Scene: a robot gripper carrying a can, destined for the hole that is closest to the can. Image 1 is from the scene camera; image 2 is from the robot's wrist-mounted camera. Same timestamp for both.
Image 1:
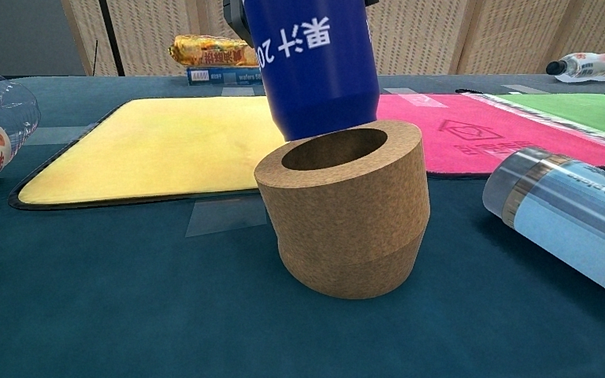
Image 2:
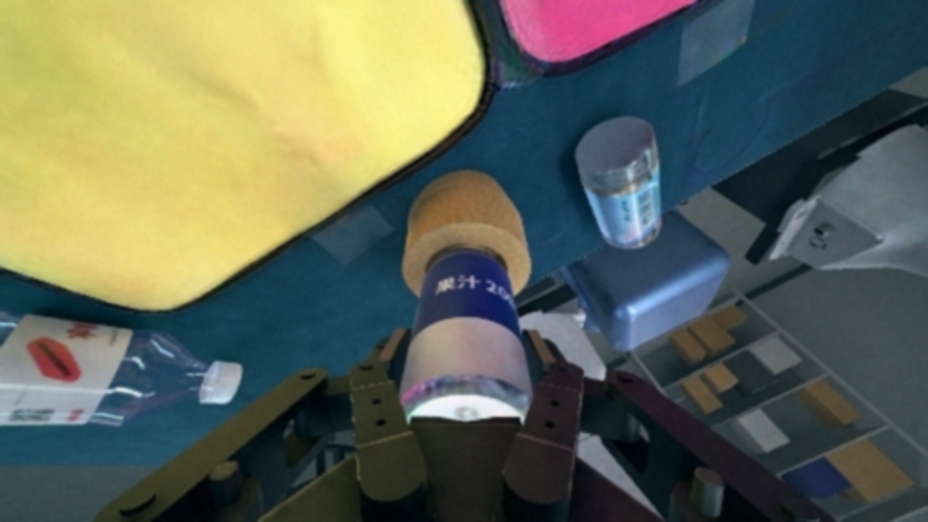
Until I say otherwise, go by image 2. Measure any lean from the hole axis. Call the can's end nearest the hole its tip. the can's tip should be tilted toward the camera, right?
yes
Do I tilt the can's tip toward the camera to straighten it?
Yes.
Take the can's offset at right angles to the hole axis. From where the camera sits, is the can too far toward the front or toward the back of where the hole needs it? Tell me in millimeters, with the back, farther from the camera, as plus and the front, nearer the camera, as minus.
-2.6 mm
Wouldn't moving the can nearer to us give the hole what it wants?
No
